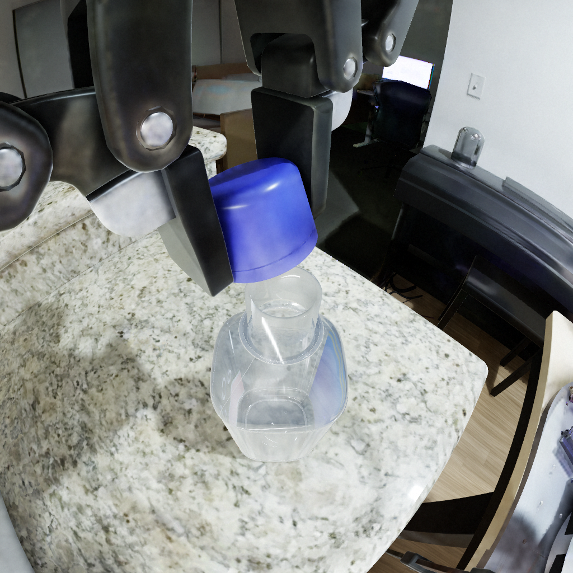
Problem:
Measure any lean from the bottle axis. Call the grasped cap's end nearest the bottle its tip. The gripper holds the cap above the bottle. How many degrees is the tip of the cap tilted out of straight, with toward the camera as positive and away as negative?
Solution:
+6.9°

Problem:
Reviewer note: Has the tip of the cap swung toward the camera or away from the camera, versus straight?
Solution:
The tip has swung 6.9° toward the camera.

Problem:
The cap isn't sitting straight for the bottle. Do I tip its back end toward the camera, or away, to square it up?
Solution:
Toward

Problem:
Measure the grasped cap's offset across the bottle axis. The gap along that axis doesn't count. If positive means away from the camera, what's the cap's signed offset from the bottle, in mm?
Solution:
+1 mm

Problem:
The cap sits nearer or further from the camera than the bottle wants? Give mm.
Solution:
Further, 1 mm.

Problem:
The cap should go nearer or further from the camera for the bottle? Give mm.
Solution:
Nearer, 1 mm.

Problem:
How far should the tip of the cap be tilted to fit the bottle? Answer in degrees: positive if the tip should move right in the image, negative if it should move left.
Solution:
-18.7°

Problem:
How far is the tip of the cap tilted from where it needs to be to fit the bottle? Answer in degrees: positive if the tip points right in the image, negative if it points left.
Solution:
+18.7°

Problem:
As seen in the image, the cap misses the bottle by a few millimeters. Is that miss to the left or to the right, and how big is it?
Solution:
To the left, 6 mm
